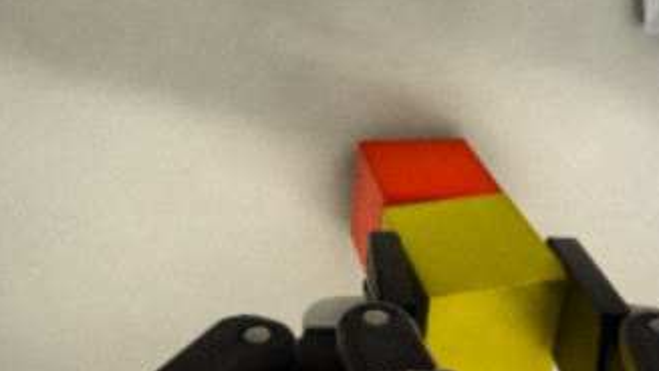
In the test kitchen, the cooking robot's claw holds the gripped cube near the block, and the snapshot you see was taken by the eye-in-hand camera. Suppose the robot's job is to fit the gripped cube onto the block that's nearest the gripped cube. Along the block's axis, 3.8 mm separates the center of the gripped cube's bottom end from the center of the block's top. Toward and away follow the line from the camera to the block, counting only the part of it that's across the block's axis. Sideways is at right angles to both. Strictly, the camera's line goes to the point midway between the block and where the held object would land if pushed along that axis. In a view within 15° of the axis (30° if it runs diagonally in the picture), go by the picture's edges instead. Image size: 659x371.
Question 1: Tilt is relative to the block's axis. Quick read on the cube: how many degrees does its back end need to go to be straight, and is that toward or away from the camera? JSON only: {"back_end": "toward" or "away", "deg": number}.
{"back_end": "toward", "deg": 4}

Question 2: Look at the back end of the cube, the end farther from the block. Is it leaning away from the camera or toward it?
Away

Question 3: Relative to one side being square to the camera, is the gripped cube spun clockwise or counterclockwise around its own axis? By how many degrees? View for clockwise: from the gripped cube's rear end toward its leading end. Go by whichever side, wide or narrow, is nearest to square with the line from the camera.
28° clockwise

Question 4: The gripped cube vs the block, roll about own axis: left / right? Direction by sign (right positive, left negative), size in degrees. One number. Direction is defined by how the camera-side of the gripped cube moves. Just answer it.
-3

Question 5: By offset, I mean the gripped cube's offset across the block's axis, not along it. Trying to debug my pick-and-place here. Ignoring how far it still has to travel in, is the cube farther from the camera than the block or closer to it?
Closer

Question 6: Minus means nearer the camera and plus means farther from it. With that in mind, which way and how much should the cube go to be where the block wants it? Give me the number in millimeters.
+2.7 mm
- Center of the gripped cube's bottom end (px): [439, 253]
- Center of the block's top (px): [441, 251]
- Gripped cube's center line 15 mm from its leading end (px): [464, 296]
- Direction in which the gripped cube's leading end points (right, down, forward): [-0.24, -0.43, 0.87]
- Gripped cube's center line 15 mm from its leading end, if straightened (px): [462, 294]
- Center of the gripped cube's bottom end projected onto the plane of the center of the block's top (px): [434, 244]
